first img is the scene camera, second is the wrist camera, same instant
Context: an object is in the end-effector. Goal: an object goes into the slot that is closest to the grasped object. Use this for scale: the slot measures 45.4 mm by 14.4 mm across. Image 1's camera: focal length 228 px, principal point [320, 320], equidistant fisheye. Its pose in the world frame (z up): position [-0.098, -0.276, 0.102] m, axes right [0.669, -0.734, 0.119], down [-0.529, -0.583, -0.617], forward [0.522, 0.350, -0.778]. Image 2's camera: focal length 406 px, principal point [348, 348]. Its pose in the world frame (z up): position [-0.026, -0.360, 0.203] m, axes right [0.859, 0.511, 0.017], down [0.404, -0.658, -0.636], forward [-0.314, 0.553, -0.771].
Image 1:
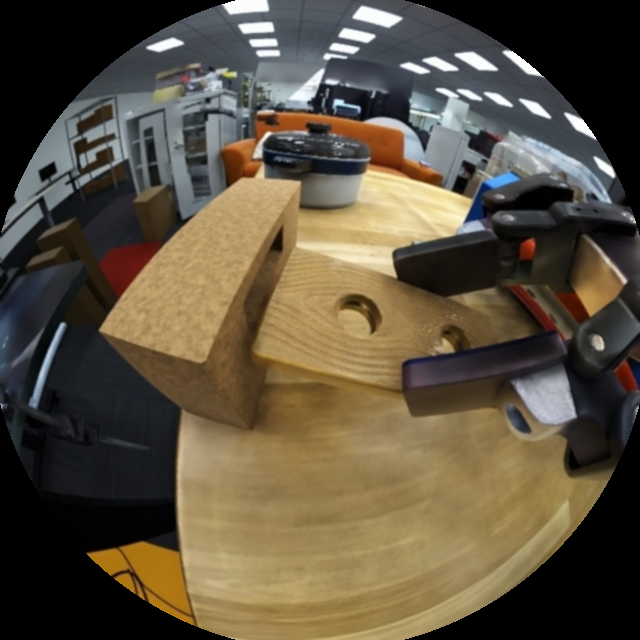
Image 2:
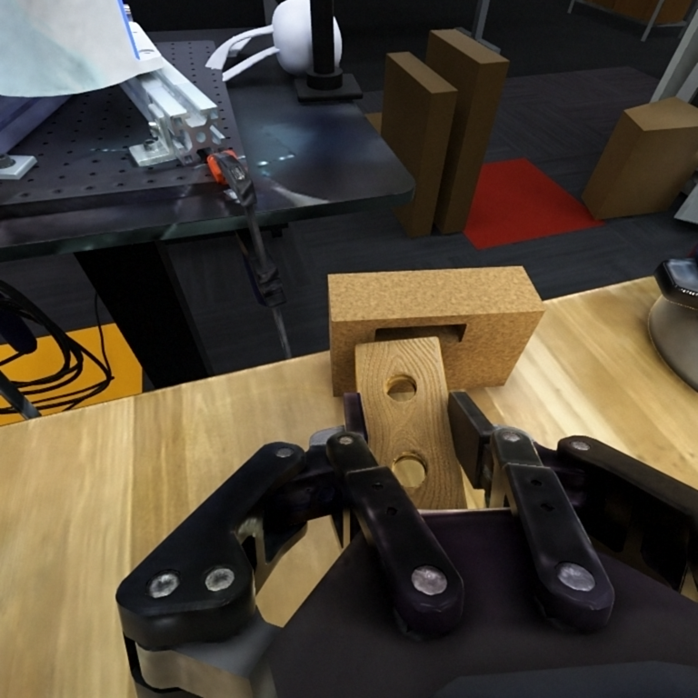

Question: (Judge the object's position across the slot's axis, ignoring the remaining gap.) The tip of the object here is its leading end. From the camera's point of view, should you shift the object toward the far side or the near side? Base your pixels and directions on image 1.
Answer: The far side
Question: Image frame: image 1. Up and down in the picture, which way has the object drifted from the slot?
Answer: Down
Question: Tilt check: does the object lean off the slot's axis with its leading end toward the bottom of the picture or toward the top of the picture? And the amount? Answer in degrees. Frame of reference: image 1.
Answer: 7 degrees up
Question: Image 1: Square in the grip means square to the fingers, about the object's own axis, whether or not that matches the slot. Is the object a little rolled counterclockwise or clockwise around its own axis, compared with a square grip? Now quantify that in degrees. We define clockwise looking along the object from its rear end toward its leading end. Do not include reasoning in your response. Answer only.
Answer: 9 degrees counterclockwise
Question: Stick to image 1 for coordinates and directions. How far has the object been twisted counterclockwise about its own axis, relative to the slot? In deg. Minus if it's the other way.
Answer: 9
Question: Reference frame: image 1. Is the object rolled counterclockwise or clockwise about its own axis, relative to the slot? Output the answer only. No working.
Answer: Counterclockwise
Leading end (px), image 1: [271, 297]
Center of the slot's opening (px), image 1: [267, 270]
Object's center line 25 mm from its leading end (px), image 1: [351, 320]
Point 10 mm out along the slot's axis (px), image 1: [295, 274]
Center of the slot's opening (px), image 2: [419, 335]
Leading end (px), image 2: [396, 344]
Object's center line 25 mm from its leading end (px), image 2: [400, 389]
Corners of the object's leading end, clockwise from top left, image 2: [354, 342], [438, 335], [437, 345], [356, 352]
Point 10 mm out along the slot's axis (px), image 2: [423, 351]
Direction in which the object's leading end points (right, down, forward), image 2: [-0.02, -0.83, 0.56]
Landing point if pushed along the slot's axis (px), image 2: [394, 336]
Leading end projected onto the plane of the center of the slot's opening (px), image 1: [256, 295]
